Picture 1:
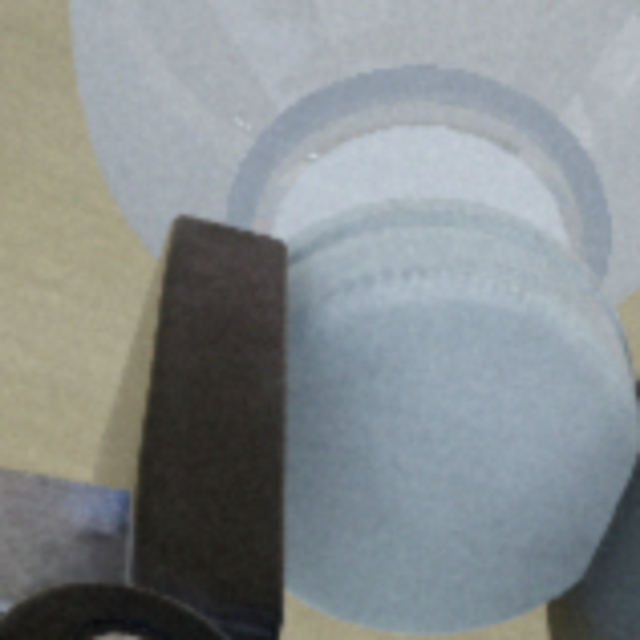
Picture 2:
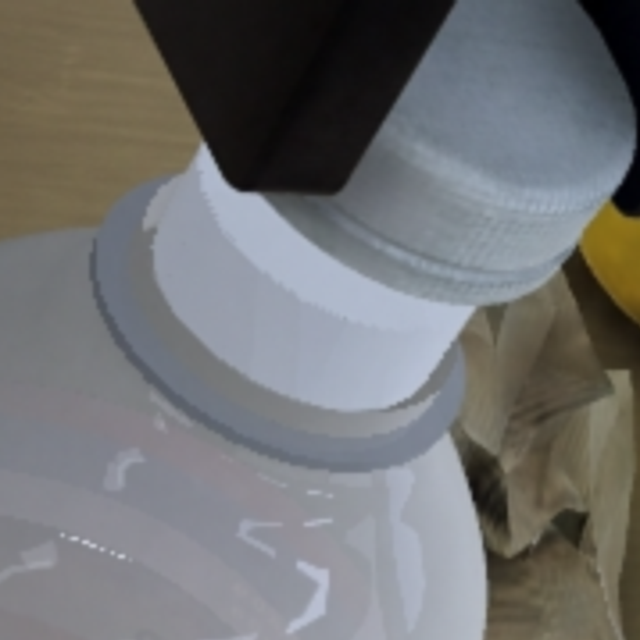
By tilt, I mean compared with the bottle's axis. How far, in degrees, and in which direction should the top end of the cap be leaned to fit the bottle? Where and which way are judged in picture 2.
4° to the left
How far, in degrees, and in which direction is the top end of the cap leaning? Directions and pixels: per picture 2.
4° to the right
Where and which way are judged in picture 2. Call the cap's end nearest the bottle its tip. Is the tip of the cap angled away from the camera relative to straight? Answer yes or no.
yes
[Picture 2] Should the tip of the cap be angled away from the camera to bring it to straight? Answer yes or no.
no
